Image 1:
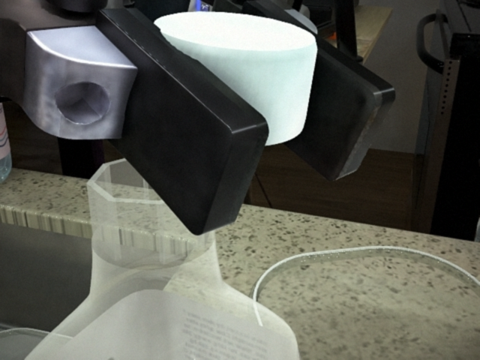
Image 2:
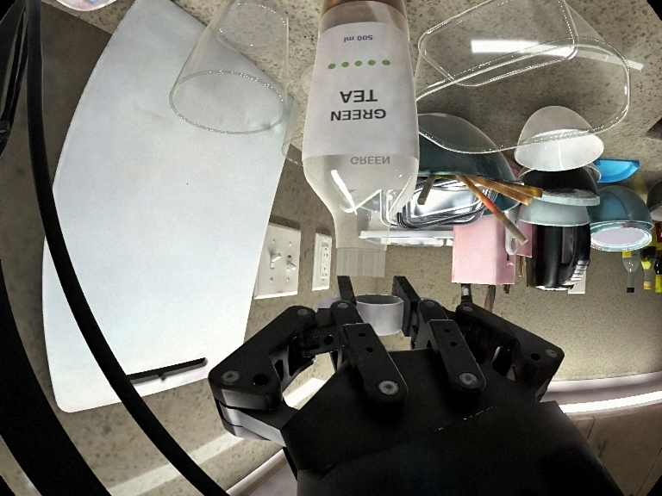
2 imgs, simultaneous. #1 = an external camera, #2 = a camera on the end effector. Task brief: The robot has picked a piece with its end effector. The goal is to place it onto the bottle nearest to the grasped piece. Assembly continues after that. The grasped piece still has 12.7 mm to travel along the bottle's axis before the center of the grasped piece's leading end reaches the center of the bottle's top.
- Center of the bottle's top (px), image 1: (150, 176)
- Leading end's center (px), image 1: (226, 115)
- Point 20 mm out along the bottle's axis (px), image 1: (144, 79)
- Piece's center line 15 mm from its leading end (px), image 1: (234, 37)
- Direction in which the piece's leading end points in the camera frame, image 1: [-0.10, 0.88, 0.46]
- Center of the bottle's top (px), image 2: (359, 276)
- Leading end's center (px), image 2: (376, 299)
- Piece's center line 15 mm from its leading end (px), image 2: (375, 324)
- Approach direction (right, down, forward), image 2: [0.06, -1.00, 0.06]
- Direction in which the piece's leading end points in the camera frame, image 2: [0.03, -1.00, -0.02]
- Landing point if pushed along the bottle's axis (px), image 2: (378, 276)
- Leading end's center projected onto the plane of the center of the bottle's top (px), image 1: (226, 174)

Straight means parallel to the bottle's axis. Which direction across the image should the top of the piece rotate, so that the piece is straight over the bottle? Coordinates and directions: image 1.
Left

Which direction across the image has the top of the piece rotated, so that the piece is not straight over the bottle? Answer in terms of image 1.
Right

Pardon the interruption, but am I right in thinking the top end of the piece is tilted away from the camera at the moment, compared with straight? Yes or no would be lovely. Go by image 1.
No

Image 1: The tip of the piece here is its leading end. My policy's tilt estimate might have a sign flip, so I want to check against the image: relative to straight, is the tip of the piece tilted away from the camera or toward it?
The tip is tilted away from the camera.
